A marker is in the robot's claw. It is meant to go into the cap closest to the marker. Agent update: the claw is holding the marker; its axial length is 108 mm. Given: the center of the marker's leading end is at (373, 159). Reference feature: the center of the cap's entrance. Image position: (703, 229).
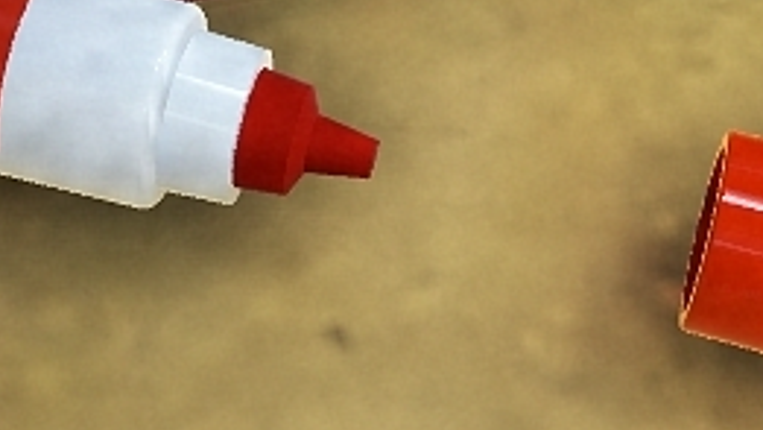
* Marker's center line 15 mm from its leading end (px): (187, 111)
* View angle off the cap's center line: 86°
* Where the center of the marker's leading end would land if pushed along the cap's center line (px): (702, 238)

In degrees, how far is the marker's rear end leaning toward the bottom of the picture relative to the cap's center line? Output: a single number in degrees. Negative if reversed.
-1

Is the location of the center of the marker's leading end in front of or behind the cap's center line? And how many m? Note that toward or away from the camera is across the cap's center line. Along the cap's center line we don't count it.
Hard to tell from this view: probably between 0.013 m in front and 0.001 m behind. A closer look or another angle would help.
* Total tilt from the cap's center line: 1°
